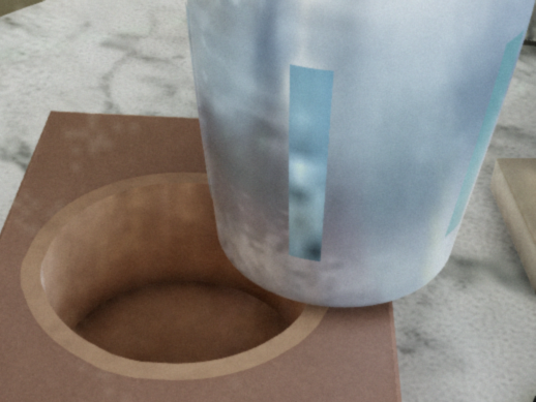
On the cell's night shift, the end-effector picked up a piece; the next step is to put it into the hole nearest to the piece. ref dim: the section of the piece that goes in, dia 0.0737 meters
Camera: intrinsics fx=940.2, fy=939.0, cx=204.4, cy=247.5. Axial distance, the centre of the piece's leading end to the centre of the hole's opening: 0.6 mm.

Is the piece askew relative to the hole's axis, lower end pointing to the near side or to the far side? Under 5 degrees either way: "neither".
neither
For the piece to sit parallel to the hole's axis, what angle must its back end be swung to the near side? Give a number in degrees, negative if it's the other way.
1
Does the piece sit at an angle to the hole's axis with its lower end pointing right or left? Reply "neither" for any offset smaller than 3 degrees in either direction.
neither
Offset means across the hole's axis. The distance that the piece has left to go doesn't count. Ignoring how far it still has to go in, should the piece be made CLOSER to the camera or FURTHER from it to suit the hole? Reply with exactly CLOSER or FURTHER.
CLOSER
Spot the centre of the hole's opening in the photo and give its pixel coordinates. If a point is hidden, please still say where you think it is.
(179,263)
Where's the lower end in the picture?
(330,235)
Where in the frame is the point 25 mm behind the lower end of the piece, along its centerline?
(338,160)
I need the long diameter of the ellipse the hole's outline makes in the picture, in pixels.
275
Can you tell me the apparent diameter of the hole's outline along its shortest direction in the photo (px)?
180
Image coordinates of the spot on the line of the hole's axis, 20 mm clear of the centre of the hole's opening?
(177,204)
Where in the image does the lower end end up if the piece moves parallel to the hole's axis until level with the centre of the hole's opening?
(329,237)
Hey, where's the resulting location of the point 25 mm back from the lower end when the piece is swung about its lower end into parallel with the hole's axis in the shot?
(338,161)
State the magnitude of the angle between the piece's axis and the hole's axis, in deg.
1
